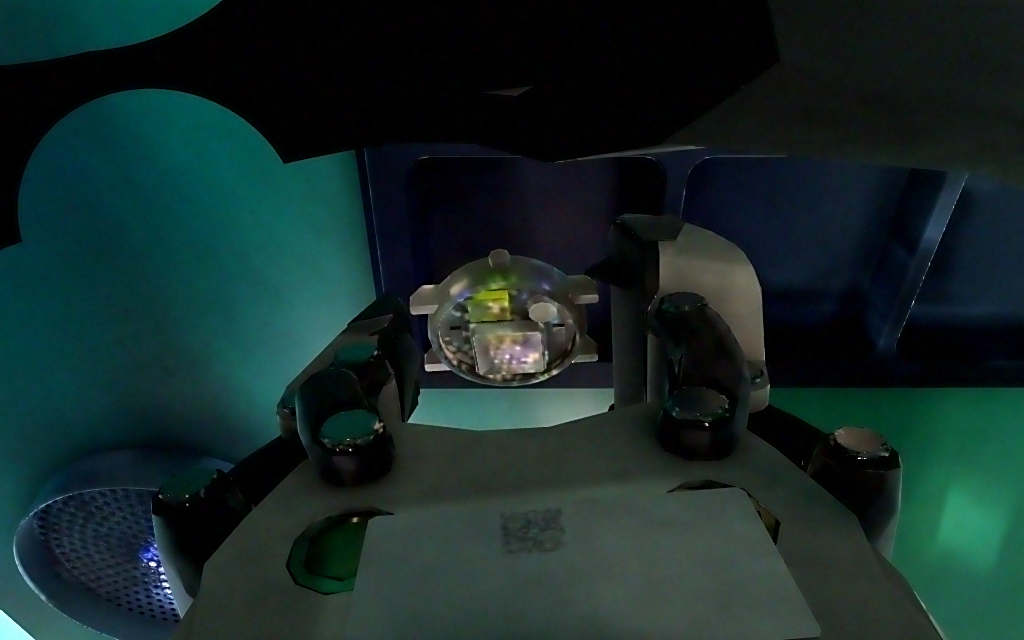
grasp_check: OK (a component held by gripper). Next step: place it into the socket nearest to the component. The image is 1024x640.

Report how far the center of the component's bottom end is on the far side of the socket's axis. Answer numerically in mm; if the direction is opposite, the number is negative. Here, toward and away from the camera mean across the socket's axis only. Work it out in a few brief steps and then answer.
Leading end at [507, 308], socket at [533, 269]
Gap along the axis ≈ 17.1 mm
Pushed straight in, it lands at [507, 269]
Its miss has a component of 0.9 px toward the camera
Scale that way ≈ 3.21 px/mm
Offset = 0.9 / 3.21 = 0.3 mm
Final answer: -0.3
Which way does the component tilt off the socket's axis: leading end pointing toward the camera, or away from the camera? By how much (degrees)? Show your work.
Leading end at [507, 308]
10 mm back along its center line: [507, 339]
If it were straight, that would be at [507, 334]
The difference has a component of 4.9 px away from the camera
At about 3.37 px/mm, that's 4.9 / 3.37 = 1.5 mm
Its back end leans asin(1.5 / 10) = 9° that way, so its leading end points toward the camera
Final answer: Toward, 9 deg
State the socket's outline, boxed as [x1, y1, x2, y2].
[403, 156, 668, 361]
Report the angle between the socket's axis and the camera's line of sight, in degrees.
34 deg
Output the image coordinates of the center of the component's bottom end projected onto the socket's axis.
[535, 309]
